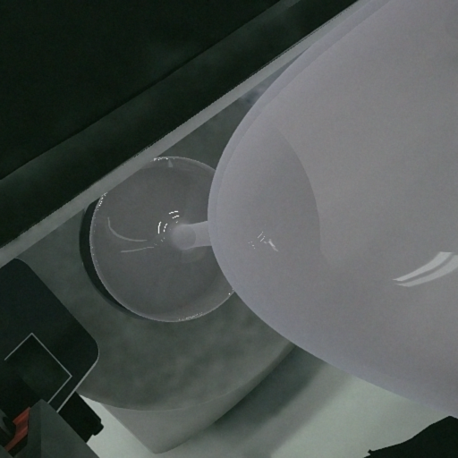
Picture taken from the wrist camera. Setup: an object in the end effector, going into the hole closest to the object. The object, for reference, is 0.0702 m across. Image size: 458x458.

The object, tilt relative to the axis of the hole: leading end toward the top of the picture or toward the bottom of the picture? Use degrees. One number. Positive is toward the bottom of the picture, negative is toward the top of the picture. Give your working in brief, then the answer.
Leading end at x=173, y=238
50 mm back along its center line: x=206, y=233
If it were straight, that would be at x=196, y=235
The difference has a component of 2.2 px toward the top of the picture
At about 2.92 px/mm, that's 2.2 / 2.92 = 0.8 mm
Its rear end leans asin(0.8 / 50) = 1° that way, so its leading end points toward the bottom of the picture
=> 1
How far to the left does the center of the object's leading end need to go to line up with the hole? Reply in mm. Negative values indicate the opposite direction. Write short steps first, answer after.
Leading end at x=173, y=238, hole at x=164, y=239
Gap along the axis ≈ 3.4 mm
Pushed straight in, it lands at x=172, y=238
Its miss has a component of 8.1 px to the right
Scale that way ≈ 2.29 px/mm
Offset = 8.1 / 2.29 = 3.5 mm
=> 3.5
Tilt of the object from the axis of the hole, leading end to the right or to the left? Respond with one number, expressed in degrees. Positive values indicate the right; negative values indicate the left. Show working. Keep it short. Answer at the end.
Leading end at x=173, y=238
50 mm back along its center line: x=206, y=233
If it were straight, that would be at x=196, y=235
The difference has a component of 10.3 px to the right
At about 2.87 px/mm, that's 10.3 / 2.87 = 3.6 mm
Its rear end leans asin(3.6 / 50) = 4° that way, so its leading end points to the left
=> -4
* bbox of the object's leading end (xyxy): [90, 158, 249, 320]
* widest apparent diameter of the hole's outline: 165 px
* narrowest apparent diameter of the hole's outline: 164 px
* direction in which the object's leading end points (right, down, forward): [-0.32, 0.05, 0.95]
